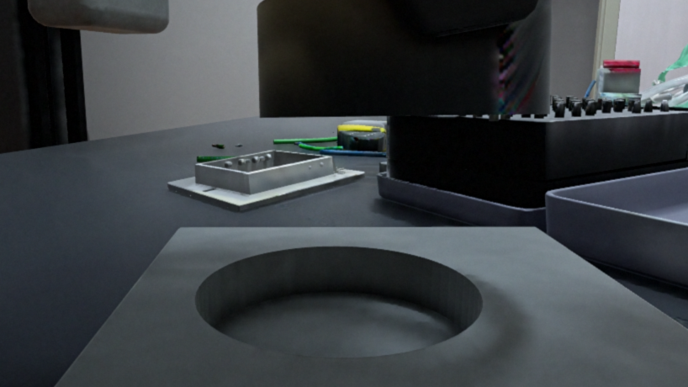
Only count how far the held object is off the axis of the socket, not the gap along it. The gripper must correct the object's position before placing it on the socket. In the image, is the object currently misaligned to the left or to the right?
To the right

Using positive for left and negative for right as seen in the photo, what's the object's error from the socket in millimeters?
-9.5 mm

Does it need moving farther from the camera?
No.

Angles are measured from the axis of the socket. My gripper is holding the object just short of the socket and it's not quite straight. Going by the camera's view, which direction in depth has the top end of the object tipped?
Away from the camera

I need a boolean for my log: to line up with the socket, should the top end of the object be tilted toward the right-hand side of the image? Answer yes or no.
yes

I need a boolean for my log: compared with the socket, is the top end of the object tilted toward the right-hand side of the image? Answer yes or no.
no

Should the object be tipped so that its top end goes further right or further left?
right
